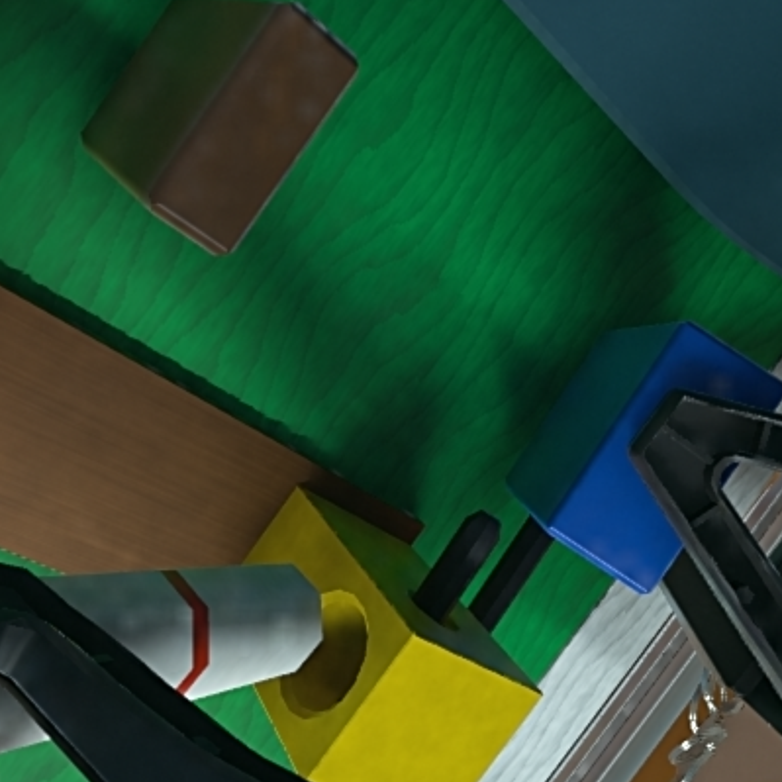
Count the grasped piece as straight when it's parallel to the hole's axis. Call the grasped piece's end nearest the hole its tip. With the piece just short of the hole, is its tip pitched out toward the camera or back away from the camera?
Back away from the camera
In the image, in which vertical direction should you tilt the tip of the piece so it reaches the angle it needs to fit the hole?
Down
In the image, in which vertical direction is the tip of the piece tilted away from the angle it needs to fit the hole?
Up
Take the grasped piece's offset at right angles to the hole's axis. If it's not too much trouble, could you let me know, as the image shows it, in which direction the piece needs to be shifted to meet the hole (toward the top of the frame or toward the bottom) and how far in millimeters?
Toward the bottom of the frame, 3 mm
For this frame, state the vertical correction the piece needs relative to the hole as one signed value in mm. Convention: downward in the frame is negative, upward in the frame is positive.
-3 mm
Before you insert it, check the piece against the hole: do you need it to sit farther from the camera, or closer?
Closer
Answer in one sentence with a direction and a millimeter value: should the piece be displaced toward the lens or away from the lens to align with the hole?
It should be displaced 1 mm toward the lens.
